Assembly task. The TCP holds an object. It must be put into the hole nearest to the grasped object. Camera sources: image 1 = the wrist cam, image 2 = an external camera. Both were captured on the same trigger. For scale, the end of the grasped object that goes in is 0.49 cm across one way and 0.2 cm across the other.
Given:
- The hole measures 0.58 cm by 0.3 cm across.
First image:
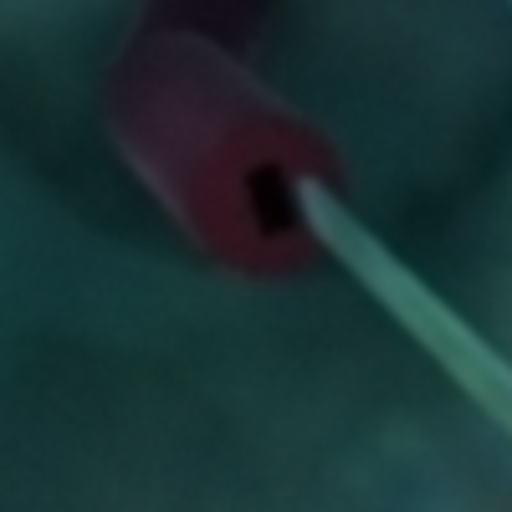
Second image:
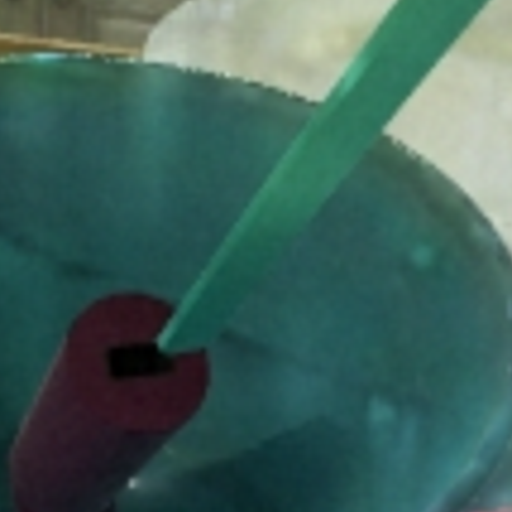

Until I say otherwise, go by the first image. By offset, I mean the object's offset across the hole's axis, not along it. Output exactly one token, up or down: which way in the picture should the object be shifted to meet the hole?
down
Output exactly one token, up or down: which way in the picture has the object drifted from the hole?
up
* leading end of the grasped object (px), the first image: (311, 202)
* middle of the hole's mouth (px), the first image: (270, 199)
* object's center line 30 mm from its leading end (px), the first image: (444, 323)
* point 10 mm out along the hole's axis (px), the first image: (305, 234)
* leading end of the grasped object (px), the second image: (181, 344)
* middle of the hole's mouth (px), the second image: (139, 360)
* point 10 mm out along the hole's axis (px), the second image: (173, 313)
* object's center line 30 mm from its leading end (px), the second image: (345, 141)
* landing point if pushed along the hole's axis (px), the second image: (156, 377)
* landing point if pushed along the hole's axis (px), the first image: (285, 178)
